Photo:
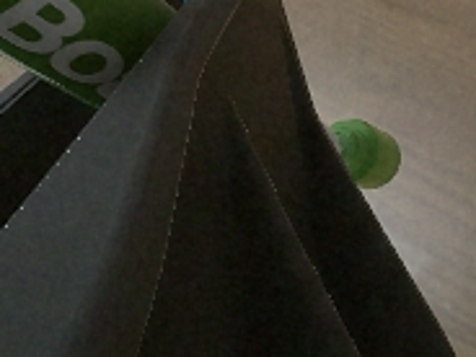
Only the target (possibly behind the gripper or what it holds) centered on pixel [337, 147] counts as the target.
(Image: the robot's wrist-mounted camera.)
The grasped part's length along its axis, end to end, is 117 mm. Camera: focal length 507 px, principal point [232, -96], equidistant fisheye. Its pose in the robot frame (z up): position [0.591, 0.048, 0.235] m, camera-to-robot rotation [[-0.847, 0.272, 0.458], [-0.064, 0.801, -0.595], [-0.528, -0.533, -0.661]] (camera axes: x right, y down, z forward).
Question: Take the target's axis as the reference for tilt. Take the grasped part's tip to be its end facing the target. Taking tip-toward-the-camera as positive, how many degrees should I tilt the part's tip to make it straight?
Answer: -2 degrees
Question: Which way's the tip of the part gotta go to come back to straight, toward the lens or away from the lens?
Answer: Away
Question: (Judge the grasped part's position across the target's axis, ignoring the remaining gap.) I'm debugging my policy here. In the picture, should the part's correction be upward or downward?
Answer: Upward
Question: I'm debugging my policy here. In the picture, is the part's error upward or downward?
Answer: Downward
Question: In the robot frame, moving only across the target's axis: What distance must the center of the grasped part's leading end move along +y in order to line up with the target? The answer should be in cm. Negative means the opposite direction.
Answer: -0.37
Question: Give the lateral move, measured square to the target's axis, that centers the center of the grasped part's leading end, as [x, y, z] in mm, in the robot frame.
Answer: [-3.4, -3.7, 0.0]
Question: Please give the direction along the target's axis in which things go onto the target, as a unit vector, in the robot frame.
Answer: [0.00, 0.00, -1.00]
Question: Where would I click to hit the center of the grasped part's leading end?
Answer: [304, 157]
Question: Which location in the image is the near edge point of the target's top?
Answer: [357, 153]
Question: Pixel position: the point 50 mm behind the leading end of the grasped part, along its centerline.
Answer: [159, 73]
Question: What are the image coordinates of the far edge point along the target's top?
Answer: [317, 140]
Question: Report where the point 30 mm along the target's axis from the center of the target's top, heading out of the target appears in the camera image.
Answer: [278, 124]
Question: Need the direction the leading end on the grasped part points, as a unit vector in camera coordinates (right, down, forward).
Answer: [0.52, 0.61, 0.60]
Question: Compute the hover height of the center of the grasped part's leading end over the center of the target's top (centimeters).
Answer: 1.09 cm
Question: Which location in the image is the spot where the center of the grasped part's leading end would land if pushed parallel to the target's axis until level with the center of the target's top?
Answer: [323, 162]
